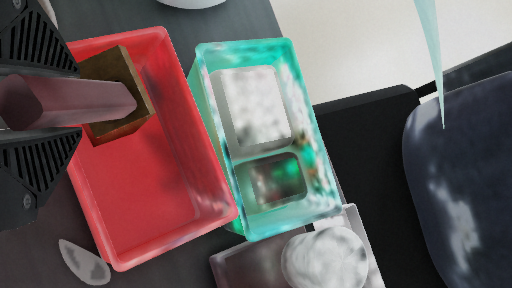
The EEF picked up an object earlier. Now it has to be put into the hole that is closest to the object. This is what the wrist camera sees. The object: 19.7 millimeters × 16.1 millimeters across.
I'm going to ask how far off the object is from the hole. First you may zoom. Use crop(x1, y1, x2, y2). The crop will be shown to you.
crop(40, 20, 170, 150)
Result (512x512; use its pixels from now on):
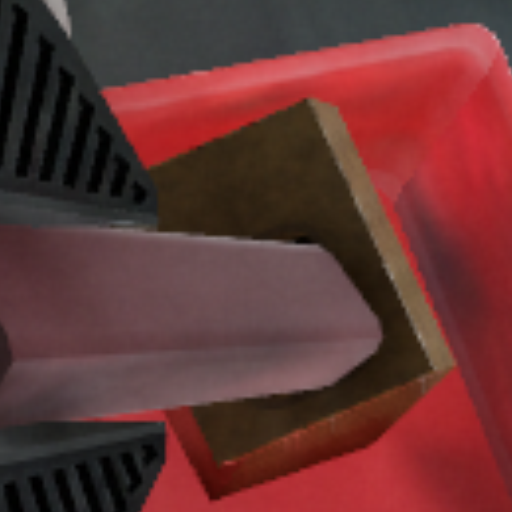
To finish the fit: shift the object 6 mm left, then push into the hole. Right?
Not yet. Swing the object's tail end 6° right, pivoting on its leading end. Turn it 12° clockwise, as seen from its tail end. Then make that move, and guide it straight in.
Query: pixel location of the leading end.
(315, 317)
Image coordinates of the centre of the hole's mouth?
(282, 316)
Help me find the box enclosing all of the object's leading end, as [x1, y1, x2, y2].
[247, 246, 382, 387]
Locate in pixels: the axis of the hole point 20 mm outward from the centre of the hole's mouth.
(246, 319)
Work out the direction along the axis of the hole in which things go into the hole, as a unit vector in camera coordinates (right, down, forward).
[-0.04, -0.11, 0.99]
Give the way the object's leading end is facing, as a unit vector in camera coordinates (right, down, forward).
[0.07, -0.10, 0.99]
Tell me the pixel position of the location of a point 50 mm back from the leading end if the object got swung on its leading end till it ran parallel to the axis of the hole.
(220, 324)
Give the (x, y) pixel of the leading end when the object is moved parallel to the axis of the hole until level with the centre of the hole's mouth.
(319, 317)
